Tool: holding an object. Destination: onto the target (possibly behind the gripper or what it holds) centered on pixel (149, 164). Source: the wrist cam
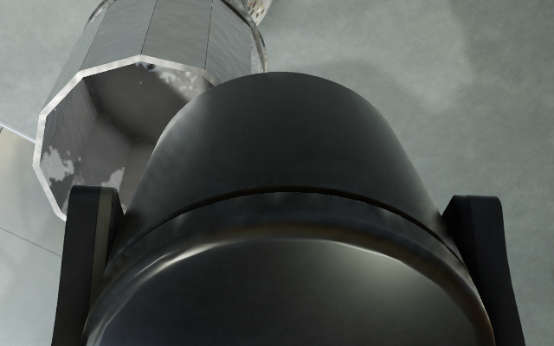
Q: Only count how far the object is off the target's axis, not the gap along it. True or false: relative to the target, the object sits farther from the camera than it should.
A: False

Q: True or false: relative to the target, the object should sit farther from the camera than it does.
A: True

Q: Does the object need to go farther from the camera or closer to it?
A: Farther from the camera, by 4.5 mm.

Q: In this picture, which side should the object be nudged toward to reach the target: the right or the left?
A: It should be nudged toward the left.

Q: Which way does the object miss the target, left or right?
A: right

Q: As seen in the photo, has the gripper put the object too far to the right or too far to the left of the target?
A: It has put it too far to the right.

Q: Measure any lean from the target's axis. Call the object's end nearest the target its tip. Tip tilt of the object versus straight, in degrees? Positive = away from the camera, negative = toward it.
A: -3°

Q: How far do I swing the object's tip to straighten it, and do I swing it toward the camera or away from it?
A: 3°, away from the camera
